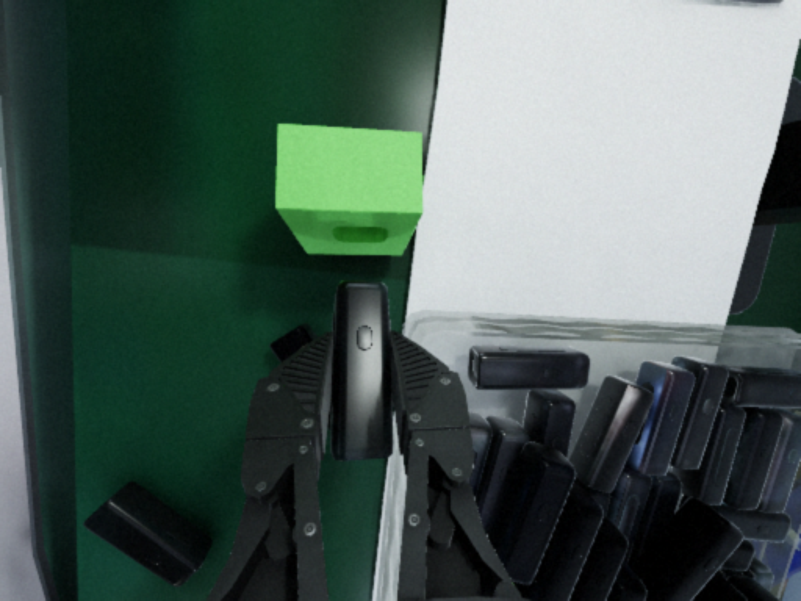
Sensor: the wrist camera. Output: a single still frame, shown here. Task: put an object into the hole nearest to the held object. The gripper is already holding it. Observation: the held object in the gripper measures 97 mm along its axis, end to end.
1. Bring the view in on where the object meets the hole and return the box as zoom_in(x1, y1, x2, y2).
zoom_in(170, 180, 550, 560)
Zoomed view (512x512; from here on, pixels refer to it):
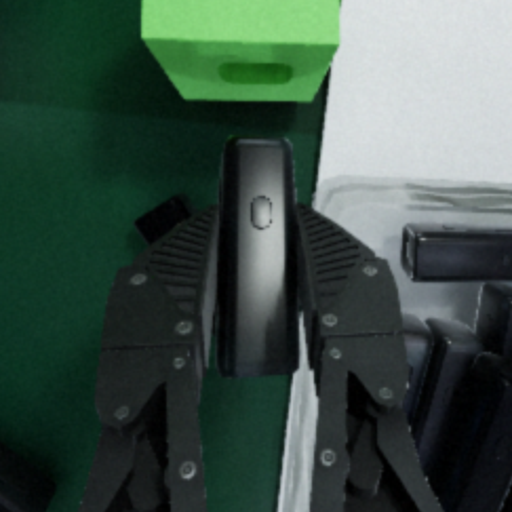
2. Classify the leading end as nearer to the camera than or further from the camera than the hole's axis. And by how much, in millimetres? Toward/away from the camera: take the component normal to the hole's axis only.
Hard to tell from this view: probably between 10.0 mm nearer and 4.0 mm further. A closer look or another angle would help.
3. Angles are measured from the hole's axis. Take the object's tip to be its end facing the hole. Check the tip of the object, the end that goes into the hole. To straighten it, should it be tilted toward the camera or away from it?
Toward the camera
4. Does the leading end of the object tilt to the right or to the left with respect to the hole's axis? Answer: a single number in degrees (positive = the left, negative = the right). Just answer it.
0
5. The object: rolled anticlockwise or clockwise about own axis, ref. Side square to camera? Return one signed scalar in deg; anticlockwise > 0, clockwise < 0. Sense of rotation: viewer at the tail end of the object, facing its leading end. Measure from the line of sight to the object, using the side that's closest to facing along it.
-7
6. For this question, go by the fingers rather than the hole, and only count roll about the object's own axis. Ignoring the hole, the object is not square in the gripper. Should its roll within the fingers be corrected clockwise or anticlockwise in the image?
Anticlockwise
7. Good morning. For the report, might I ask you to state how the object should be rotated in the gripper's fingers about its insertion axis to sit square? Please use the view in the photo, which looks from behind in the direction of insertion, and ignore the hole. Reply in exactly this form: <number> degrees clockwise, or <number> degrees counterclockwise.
7 degrees counterclockwise
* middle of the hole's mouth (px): (256, 74)
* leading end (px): (256, 145)
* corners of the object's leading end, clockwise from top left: (227, 131), (291, 134), (280, 157), (224, 155)
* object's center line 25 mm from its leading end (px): (256, 196)
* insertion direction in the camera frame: [-0.01, -0.99, 0.10]
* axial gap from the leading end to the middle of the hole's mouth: 34.2 mm
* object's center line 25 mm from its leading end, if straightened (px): (256, 198)
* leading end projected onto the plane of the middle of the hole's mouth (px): (256, 74)
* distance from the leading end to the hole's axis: 0.2 mm
